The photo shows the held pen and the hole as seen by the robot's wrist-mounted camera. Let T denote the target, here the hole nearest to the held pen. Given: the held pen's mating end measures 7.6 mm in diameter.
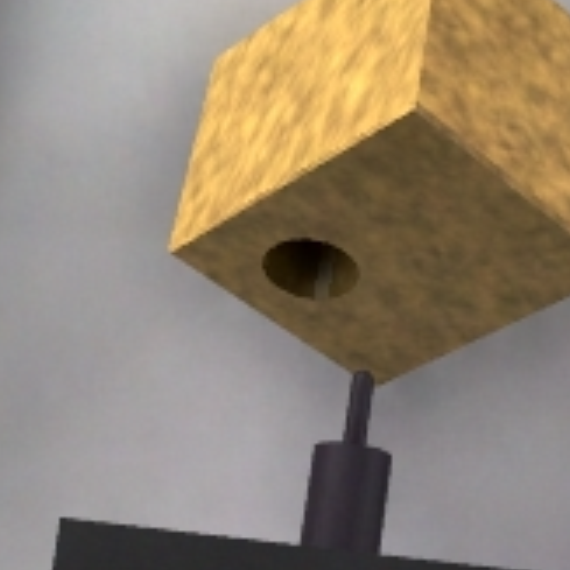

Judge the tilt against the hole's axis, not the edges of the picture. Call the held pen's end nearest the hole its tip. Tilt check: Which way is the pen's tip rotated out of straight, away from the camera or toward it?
The tip is rotated 19° toward the camera.

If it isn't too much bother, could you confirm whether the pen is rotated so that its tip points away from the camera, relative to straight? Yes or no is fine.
No

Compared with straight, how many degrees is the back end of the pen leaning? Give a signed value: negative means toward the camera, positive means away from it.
+19°

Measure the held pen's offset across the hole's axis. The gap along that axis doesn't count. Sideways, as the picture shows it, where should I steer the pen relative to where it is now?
Further left
